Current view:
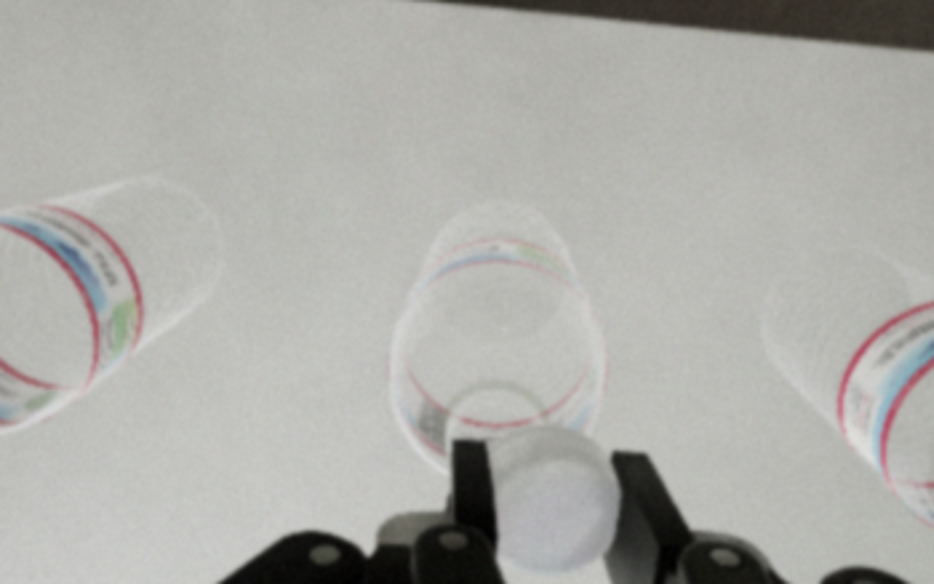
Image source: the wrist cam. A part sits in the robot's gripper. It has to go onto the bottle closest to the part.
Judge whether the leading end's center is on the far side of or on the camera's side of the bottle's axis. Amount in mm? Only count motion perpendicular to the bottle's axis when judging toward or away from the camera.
2 mm to the camera's side
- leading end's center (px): (544, 488)
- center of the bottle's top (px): (495, 453)
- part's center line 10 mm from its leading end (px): (549, 512)
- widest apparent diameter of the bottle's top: 99 px
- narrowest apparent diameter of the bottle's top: 88 px
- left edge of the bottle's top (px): (445, 455)
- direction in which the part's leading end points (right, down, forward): [0.03, -0.34, 0.94]
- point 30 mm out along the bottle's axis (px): (494, 518)
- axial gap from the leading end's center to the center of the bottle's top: 22 mm
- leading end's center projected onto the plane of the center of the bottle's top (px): (539, 443)
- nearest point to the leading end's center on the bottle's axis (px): (494, 499)
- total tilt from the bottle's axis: 3.4 degrees
